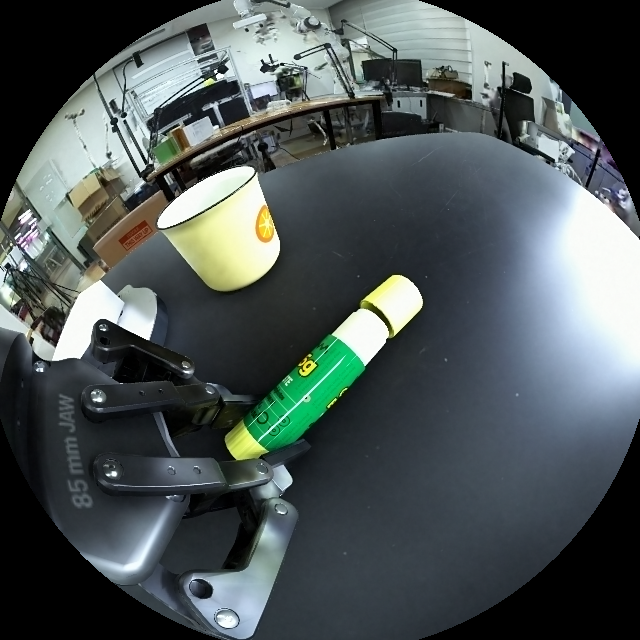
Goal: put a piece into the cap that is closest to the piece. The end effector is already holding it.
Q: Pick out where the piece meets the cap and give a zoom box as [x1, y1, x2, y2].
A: [200, 250, 420, 470]
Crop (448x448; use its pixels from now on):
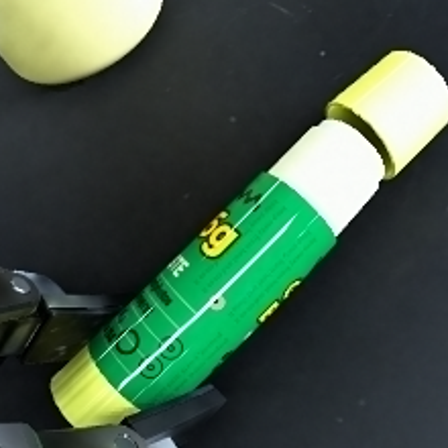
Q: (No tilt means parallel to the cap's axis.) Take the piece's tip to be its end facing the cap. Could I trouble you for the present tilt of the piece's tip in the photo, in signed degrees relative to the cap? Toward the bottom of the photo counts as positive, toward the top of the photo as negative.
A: -6°
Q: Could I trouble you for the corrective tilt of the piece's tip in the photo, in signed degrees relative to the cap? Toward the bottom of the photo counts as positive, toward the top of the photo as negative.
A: +6°
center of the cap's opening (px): [358, 142]
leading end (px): [353, 148]
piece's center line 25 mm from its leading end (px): [298, 208]
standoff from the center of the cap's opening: 3.7 mm
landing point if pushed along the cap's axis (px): [361, 141]
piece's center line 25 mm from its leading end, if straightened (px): [291, 202]
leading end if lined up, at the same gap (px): [350, 149]
